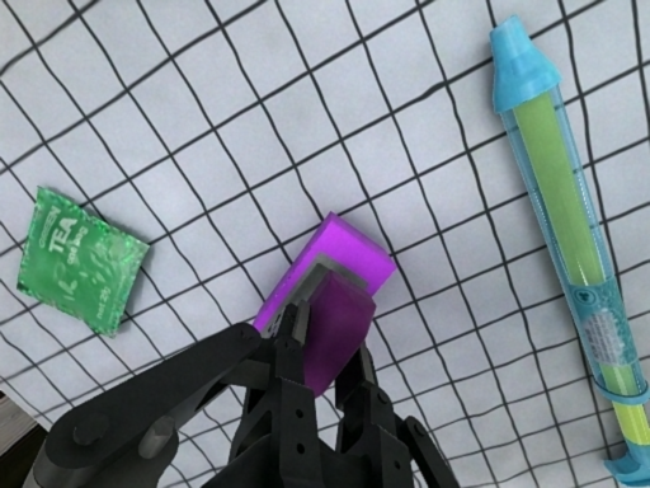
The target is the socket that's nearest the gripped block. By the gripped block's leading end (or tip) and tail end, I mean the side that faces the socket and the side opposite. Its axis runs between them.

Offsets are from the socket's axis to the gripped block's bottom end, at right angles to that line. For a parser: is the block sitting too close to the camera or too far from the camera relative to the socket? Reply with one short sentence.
It is too close to the camera.
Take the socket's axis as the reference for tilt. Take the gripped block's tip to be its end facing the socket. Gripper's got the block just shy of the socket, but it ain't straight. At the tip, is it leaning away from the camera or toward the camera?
Away
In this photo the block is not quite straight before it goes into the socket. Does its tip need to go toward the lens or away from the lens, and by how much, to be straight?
Toward the lens, 6°
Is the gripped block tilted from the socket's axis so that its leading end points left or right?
Left
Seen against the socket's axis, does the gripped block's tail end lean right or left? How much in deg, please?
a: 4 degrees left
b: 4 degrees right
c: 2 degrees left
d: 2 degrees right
b
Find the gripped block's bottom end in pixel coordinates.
[322, 320]
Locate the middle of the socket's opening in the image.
[311, 310]
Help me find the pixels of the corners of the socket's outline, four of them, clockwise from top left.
[318, 261], [359, 288], [304, 354], [266, 331]
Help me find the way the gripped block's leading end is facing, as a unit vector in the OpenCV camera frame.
[-0.06, -0.18, 0.98]
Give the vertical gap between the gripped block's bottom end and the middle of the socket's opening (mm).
14 mm
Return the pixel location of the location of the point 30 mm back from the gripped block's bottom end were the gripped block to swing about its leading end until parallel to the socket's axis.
[320, 353]
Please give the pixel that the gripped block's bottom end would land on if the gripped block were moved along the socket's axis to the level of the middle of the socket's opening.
[323, 308]
